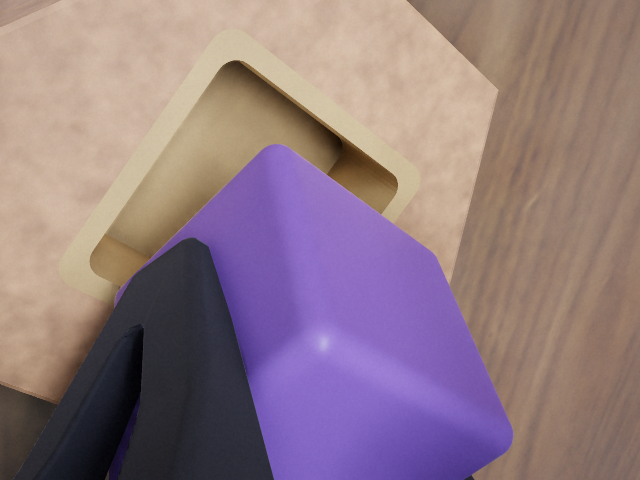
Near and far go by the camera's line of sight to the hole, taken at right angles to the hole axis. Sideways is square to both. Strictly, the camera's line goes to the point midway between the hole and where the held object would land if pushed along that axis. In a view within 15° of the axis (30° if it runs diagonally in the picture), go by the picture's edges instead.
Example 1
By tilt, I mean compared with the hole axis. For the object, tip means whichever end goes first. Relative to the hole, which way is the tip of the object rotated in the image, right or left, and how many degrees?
Right, 19 degrees

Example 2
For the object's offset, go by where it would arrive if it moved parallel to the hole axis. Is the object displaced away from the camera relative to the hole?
Yes

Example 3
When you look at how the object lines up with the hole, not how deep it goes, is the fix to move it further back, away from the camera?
No

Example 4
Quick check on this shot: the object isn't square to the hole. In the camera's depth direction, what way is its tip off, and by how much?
Toward the camera, 6°

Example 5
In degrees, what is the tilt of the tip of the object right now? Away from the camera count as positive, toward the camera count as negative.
-6°

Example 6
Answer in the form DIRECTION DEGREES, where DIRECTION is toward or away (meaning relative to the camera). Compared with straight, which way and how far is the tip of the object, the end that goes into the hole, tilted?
toward 6
